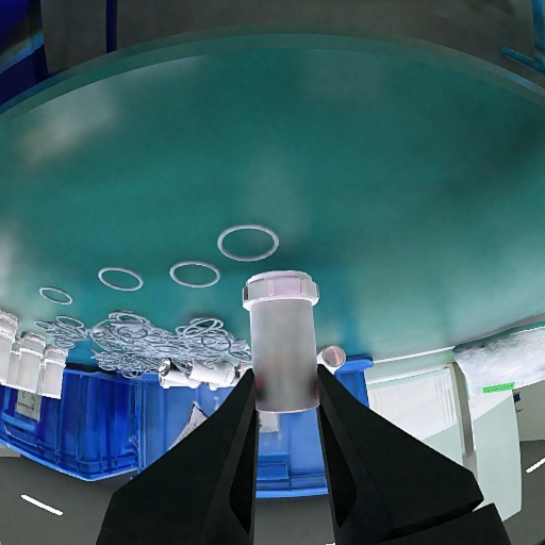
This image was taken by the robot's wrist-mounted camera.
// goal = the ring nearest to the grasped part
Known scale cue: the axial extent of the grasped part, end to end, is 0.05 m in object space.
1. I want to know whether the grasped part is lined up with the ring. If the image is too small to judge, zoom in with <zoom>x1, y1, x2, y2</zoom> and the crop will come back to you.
<zoom>170, 160, 470, 460</zoom>
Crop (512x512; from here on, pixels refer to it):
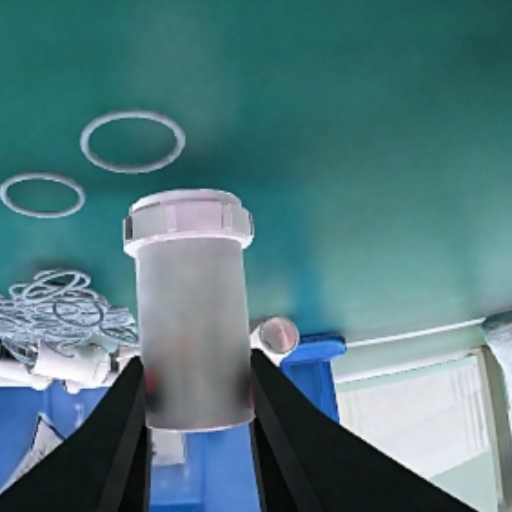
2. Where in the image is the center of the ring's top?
(132, 146)
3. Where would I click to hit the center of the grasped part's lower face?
(185, 206)
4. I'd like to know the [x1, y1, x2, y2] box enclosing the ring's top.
[79, 112, 185, 174]
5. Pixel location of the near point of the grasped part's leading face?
(187, 187)
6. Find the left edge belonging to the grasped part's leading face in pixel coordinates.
(128, 209)
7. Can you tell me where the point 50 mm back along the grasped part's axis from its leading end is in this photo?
(200, 420)
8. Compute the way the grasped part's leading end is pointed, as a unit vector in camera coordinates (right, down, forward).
[-0.06, -0.95, 0.31]
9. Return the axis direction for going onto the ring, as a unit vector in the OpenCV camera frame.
[-0.06, -0.87, 0.49]
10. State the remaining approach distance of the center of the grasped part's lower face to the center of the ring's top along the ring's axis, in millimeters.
10.5 mm
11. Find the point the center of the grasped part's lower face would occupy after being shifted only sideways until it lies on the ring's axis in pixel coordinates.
(133, 185)
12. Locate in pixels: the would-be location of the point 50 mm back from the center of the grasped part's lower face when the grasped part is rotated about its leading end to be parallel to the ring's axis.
(202, 423)
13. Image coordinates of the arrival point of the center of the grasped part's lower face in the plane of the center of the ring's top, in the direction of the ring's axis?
(181, 168)
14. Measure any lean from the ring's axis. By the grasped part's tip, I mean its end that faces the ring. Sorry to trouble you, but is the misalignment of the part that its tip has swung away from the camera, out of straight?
No
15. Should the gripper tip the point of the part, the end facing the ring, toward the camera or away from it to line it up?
Away from it
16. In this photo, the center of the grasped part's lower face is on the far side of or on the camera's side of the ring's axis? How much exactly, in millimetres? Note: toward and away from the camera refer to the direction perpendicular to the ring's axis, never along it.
Far side, 10.7 mm
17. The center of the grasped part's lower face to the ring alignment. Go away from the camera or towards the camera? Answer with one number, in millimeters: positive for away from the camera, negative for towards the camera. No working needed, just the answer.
-10.7
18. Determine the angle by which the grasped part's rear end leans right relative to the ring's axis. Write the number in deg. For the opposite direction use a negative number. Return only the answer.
0
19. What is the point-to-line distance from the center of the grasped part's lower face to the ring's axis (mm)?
15.7 mm
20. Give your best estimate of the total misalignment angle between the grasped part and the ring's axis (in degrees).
11°
